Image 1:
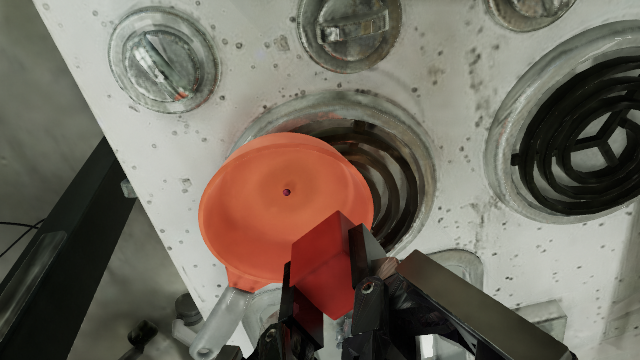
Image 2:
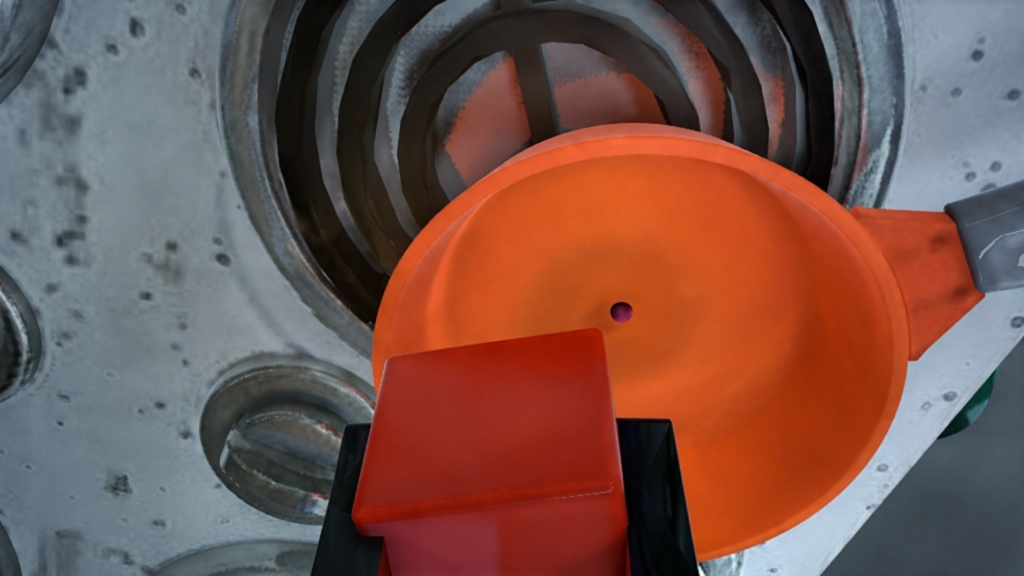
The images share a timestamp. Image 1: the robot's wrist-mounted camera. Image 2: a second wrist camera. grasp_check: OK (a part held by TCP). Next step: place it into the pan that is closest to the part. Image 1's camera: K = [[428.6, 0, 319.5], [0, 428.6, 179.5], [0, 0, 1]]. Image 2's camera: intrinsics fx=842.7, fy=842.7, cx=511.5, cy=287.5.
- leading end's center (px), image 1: (334, 244)
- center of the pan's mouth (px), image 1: (287, 220)
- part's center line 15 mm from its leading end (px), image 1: (336, 265)
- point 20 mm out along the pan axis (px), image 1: (289, 246)
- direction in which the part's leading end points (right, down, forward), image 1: [-0.02, -0.52, 0.85]
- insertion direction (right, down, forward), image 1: [-0.11, -0.53, 0.84]
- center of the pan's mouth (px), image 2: (632, 386)
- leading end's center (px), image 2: (511, 417)
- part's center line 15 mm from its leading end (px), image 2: (509, 496)
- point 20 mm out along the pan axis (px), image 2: (637, 465)
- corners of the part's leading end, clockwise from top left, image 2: (384, 353), (601, 322), (626, 476), (434, 499)
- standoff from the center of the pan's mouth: 22.6 mm
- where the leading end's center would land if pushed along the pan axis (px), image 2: (522, 332)
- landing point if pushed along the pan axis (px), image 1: (328, 215)
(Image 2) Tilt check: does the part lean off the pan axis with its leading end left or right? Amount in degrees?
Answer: 4° left
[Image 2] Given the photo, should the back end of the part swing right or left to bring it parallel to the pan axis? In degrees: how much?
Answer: 4° left
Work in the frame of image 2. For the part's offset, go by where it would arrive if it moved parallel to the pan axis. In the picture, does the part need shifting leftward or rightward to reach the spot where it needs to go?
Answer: It needs shifting rightward.
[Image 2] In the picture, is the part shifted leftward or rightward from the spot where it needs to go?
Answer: It's shifted leftward.
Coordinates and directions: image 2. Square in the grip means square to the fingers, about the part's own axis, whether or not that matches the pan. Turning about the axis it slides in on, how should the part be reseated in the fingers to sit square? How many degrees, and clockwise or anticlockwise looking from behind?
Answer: 8 degrees clockwise
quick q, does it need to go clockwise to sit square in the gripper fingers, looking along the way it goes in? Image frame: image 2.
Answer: yes
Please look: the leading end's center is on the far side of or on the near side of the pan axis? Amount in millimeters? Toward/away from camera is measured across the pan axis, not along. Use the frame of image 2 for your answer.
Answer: 10.4 mm to the near side
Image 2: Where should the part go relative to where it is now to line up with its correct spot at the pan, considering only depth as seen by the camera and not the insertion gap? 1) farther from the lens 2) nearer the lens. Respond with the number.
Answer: 1
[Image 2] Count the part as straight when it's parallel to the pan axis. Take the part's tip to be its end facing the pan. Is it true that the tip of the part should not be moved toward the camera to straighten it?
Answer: Yes
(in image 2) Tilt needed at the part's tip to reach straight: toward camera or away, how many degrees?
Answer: Away, 3°
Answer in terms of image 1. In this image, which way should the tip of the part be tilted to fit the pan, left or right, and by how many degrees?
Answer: Left, 5 degrees
